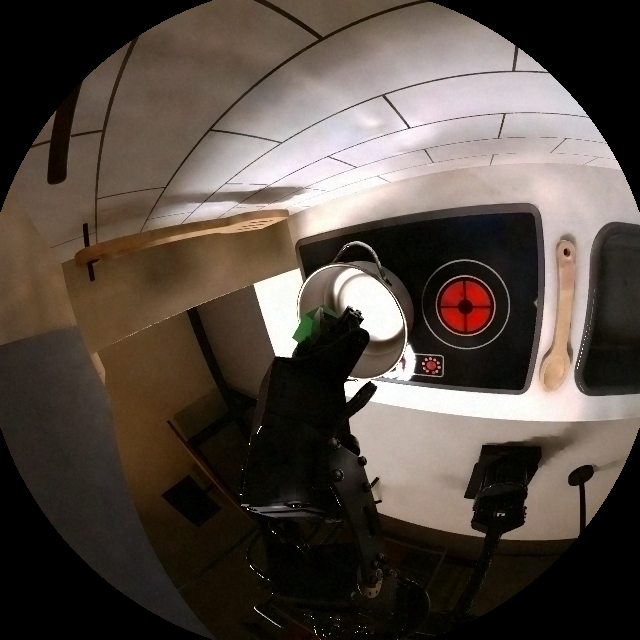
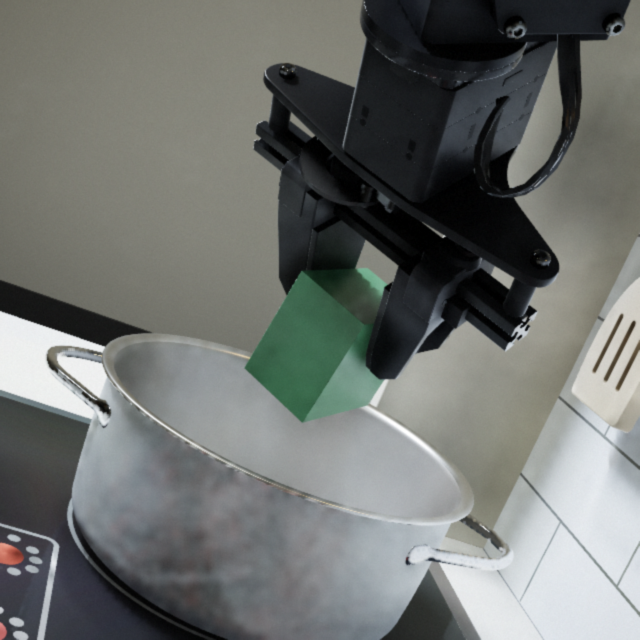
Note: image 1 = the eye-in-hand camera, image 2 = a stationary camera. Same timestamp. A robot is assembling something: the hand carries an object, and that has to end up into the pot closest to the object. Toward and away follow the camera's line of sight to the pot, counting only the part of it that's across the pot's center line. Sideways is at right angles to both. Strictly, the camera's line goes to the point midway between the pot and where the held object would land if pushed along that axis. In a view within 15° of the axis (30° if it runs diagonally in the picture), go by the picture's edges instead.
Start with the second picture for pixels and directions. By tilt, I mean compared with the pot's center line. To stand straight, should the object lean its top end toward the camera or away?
away
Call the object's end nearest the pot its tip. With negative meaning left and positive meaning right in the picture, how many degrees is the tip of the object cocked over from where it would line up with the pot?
-8.2°
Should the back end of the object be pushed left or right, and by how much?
Left, 8.2°
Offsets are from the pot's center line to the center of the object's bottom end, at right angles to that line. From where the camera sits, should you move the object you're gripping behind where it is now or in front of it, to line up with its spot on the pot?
In front
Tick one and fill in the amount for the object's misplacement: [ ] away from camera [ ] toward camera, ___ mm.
Away from camera, 8 mm
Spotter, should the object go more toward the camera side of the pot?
Yes
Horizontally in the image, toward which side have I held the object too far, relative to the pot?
The right.
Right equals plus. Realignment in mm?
-1 mm
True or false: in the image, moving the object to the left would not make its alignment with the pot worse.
True
